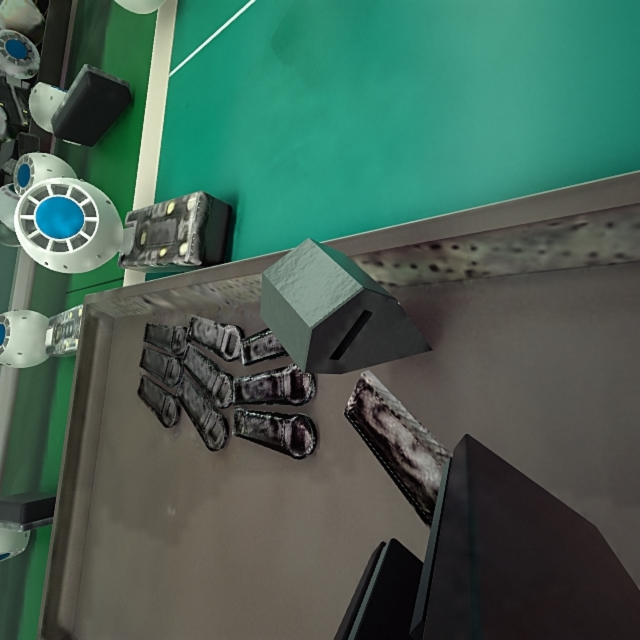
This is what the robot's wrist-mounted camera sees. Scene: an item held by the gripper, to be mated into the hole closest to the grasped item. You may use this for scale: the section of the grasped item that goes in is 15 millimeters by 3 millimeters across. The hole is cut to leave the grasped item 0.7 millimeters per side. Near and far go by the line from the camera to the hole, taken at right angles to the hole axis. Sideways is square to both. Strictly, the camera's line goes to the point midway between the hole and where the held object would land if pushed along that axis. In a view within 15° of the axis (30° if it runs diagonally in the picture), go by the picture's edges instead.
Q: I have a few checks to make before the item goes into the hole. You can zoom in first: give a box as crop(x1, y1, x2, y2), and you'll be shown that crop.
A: crop(230, 280, 480, 530)
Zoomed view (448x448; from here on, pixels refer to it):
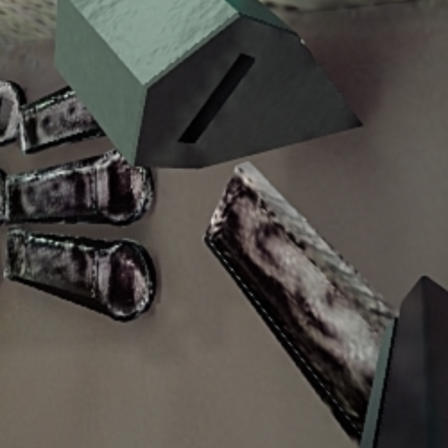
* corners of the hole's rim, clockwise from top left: (240, 53), (257, 58), (194, 143), (176, 142)
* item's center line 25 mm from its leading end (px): (360, 359)

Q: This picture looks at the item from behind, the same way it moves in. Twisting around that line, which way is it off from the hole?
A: Counterclockwise.
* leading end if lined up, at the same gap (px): (273, 160)
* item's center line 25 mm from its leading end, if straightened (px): (358, 360)

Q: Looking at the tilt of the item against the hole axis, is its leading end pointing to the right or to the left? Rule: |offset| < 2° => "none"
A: none
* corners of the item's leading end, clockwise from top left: (233, 166), (250, 160), (216, 233), (200, 240)
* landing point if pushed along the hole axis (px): (171, 138)
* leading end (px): (224, 201)
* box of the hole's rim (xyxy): [176, 53, 257, 143]
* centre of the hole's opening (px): (216, 100)
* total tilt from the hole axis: 0.5°
